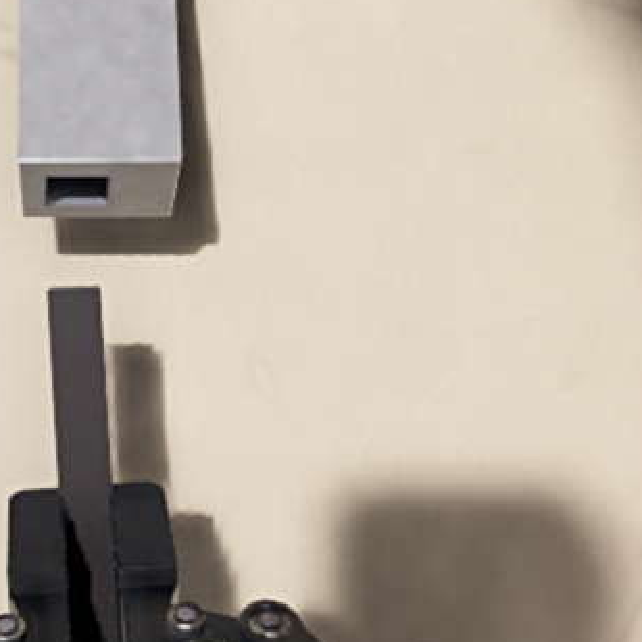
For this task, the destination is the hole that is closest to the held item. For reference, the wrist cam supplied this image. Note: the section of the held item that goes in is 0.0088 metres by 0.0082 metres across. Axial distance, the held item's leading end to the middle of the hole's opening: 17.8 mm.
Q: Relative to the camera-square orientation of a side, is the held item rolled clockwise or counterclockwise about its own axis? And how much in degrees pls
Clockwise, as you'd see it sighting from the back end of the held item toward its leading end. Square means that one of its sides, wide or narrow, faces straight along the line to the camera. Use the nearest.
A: counterclockwise, 1 degree

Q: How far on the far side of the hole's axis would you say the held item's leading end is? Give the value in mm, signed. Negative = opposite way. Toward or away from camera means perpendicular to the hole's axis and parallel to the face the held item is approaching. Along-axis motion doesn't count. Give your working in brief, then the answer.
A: Leading end at (74, 286), hole at (76, 191)
Gap along the axis ≈ 17.8 mm
Pushed straight in, it lands at (73, 175)
Its miss has a component of 16.3 px closer to the camera
Scale that way ≈ 2.85 px/mm
Offset = 16.3 / 2.85 = 5.7 mm
Answer: -5.7

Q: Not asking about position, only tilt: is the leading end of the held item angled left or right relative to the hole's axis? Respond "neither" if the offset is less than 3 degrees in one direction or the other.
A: neither

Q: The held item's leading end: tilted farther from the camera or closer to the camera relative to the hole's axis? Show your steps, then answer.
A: If it were straight, the held item would be seen about 69° from end-on
It's seen about 92° from end-on
Its back end leans 92 - 69 = 23° farther from the camera, so its leading end points closer to the camera
Answer: closer

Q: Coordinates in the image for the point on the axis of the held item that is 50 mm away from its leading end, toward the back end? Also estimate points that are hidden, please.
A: (89, 628)

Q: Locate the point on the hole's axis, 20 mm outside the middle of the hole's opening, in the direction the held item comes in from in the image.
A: (77, 313)

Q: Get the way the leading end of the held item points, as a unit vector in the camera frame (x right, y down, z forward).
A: [-0.04, -1.00, -0.04]

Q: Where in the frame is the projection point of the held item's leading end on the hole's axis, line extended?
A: (77, 300)
